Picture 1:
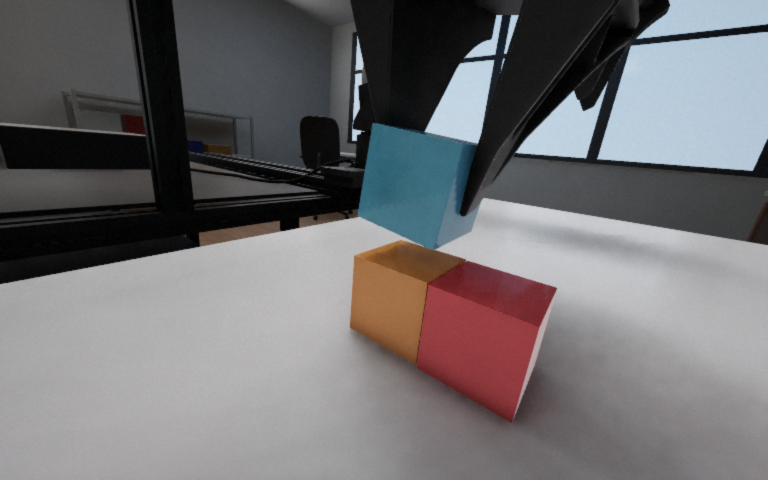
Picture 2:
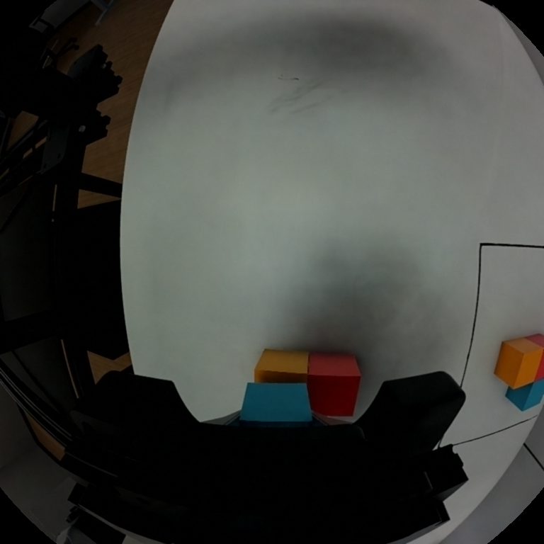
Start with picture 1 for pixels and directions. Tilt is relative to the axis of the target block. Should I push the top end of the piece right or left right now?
Left
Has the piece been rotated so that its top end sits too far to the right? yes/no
yes
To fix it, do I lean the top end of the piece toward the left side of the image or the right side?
Left side
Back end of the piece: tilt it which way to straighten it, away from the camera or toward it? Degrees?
Away from the camera, 5°
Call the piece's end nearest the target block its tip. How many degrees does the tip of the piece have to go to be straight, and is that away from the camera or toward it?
5°, toward the camera
